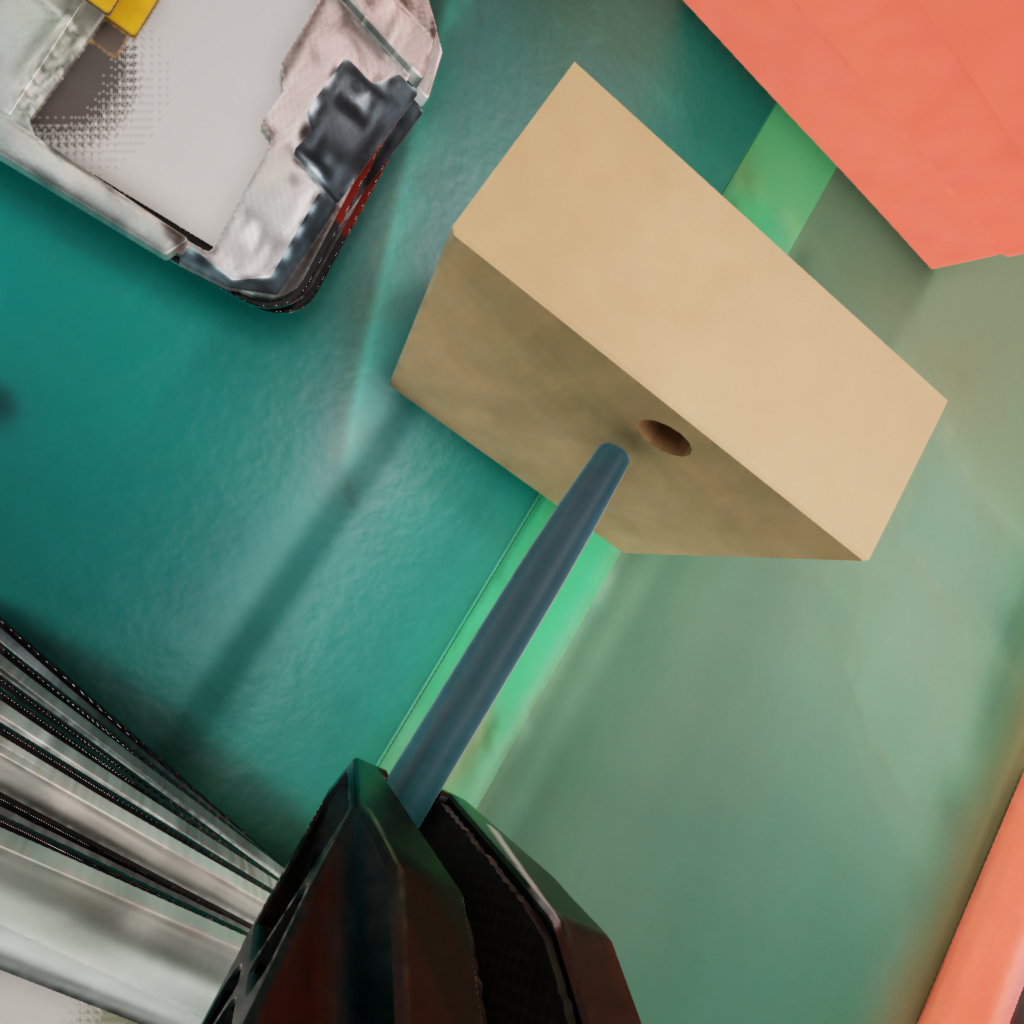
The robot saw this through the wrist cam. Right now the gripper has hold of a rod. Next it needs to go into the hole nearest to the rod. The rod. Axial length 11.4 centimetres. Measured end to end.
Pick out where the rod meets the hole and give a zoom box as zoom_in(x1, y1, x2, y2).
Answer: zoom_in(460, 350, 750, 640)
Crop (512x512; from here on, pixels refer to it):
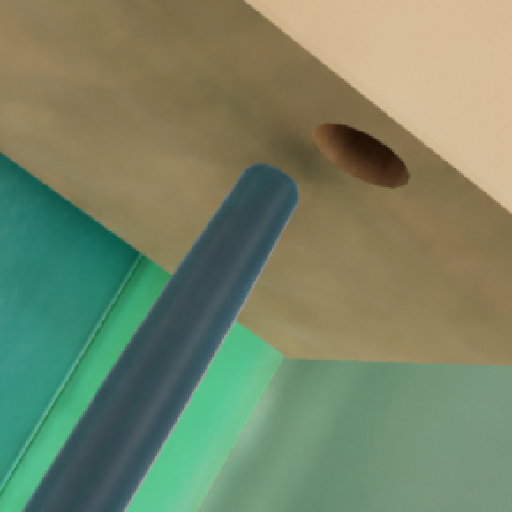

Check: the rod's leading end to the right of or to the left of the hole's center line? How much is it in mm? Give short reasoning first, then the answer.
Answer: Leading end at [277, 175], hole at [360, 156]
Gap along the axis ≈ 3.2 mm
Pushed straight in, it lands at [296, 144]
Its miss has a component of 60.3 px to the left
Scale that way ≈ 12.39 px/mm
Offset = 60.3 / 12.39 = 4.9 mm
=> left, 4.9 mm

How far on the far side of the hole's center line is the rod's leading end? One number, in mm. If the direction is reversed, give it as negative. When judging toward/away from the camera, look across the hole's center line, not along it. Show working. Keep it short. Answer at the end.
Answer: Leading end at [277, 175], hole at [360, 156]
Gap along the axis ≈ 3.2 mm
Pushed straight in, it lands at [296, 144]
Its miss has a component of 20.9 px further from the camera
Scale that way ≈ 4.98 px/mm
Offset = 20.9 / 4.98 = 4.2 mm
=> +4.2

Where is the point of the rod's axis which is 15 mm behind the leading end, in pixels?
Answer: [186, 326]

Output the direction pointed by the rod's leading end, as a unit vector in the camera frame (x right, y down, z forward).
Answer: [0.52, -0.83, 0.20]

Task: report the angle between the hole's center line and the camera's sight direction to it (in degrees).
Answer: 66°

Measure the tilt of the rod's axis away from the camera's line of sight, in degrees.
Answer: 69°

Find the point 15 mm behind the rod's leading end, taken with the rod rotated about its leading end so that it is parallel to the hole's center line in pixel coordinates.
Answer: [184, 325]

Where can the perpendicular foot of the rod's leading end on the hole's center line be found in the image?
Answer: [340, 189]
